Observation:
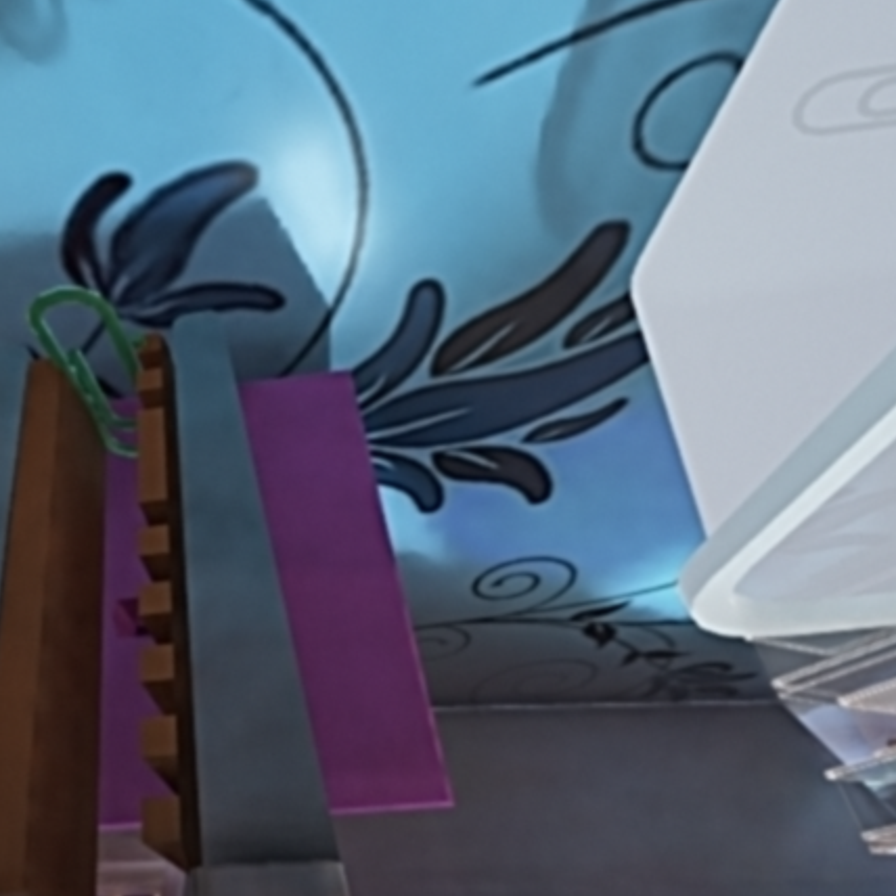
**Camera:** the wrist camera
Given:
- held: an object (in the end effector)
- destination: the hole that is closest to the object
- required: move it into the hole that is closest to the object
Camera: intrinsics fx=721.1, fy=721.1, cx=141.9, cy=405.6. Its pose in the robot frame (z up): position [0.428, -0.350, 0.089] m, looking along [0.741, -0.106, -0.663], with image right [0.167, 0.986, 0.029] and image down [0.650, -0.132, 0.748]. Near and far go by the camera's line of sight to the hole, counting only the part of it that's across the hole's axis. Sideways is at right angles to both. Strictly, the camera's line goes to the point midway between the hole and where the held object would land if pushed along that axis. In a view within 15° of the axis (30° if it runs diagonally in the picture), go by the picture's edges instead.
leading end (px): [149, 452]
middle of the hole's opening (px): [156, 614]
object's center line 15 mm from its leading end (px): [115, 385]
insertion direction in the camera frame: [0.16, 0.48, 0.86]
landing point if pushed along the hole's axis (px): [182, 546]

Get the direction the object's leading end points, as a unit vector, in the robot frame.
[0.97, 0.06, -0.22]

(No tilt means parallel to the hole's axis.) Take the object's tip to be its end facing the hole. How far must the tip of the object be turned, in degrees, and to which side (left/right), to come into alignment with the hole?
3 degrees, left

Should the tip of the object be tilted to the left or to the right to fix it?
The tip should be tilted to the left.

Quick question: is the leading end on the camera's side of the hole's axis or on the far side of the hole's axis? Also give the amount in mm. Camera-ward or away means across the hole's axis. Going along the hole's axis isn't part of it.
7.3 mm to the far side

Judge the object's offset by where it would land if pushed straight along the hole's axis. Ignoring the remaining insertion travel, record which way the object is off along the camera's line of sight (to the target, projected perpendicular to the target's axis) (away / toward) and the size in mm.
Away, 7.3 mm

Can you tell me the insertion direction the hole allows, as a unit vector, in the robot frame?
[0.98, 0.00, -0.21]

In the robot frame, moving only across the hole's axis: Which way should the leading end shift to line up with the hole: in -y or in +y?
-y

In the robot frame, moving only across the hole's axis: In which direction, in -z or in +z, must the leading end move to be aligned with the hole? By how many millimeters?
9.2 mm +z

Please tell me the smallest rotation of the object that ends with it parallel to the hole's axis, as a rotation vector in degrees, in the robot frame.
[-1, -1, -3]
